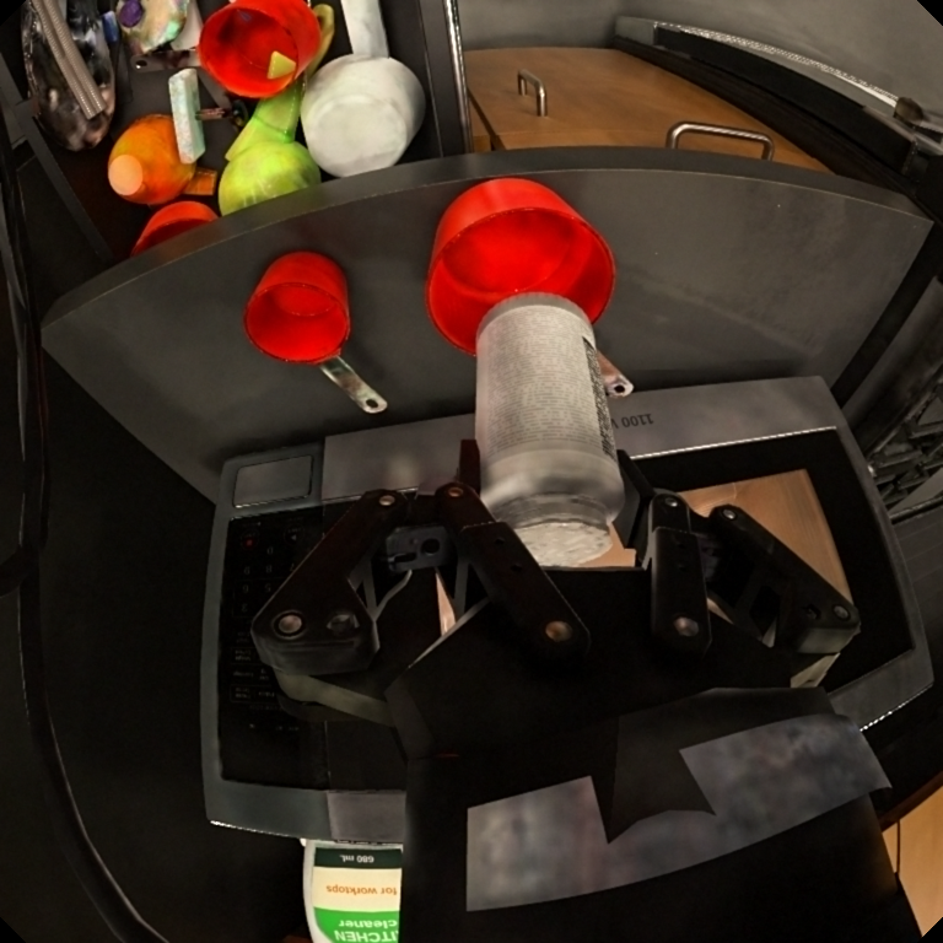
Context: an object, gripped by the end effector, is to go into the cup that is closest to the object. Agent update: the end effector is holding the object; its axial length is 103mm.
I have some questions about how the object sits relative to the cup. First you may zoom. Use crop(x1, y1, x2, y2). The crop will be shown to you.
crop(300, 150, 800, 650)
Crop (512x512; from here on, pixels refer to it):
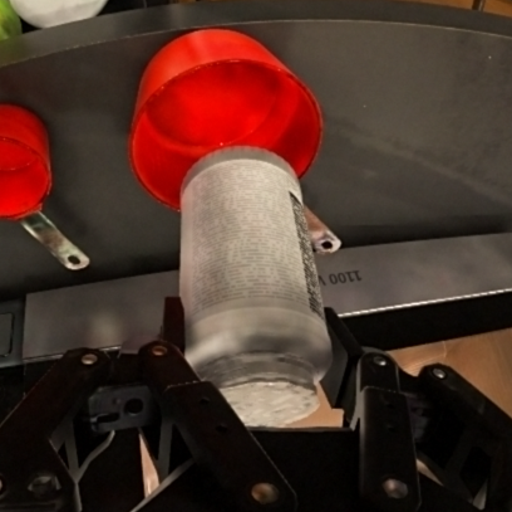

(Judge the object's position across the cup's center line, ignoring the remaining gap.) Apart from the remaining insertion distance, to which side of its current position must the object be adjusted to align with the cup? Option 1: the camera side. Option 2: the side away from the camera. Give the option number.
1

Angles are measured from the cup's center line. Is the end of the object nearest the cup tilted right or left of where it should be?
right

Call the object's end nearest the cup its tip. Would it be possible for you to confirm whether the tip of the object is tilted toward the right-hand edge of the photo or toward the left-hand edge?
It is tilted toward the right-hand edge.

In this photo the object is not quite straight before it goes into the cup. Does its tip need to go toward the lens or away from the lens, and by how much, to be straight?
Toward the lens, 4°

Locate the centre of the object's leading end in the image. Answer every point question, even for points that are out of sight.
(239, 189)

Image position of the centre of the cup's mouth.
(228, 147)

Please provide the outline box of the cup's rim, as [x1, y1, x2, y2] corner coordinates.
[133, 63, 318, 213]

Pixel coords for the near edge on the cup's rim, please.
(202, 68)

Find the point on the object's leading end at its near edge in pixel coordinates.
(226, 145)

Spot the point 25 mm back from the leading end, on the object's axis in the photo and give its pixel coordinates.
(243, 229)

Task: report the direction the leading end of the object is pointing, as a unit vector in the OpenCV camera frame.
[0.02, -0.86, 0.51]

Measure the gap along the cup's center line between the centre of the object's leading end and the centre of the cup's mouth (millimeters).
21.0

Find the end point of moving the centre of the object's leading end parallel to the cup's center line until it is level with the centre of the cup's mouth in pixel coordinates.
(230, 159)

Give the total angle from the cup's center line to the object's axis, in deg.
8
